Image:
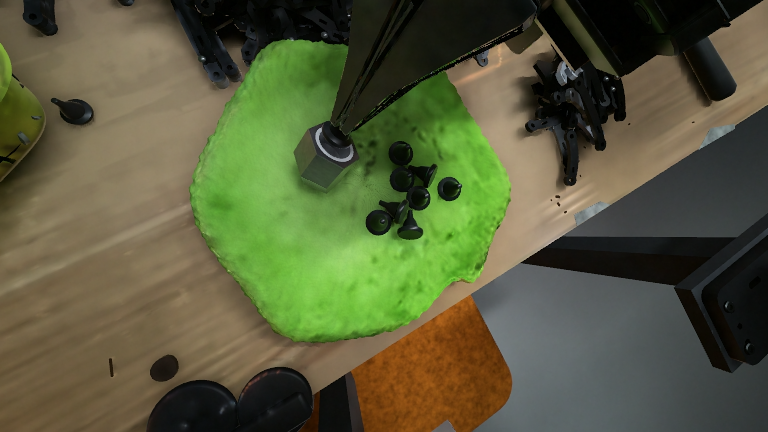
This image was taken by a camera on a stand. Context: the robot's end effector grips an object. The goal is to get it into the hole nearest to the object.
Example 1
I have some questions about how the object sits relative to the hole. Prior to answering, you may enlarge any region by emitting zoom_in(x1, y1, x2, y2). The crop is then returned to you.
zoom_in(270, 110, 370, 210)
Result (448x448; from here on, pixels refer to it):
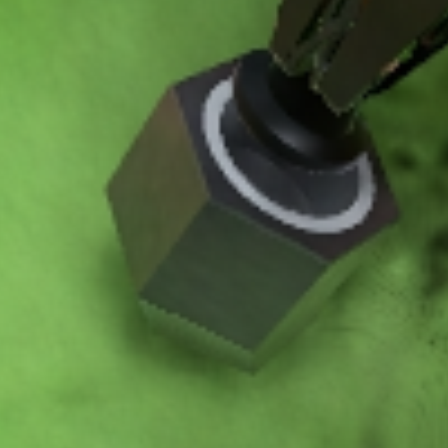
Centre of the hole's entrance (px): (292, 152)
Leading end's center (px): (292, 122)
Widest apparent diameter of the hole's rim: 164 px
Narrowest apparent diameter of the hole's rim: 101 px
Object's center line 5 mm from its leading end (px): (316, 90)
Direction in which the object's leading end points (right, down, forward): [-0.62, 0.50, 0.61]
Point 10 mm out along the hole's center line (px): (337, 93)
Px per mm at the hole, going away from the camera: 5.8
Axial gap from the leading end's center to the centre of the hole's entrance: 3 mm
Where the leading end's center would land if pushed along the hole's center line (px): (280, 138)
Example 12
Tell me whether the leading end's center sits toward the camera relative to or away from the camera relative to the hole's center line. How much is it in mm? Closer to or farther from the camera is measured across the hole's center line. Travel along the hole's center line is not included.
Away, 1 mm
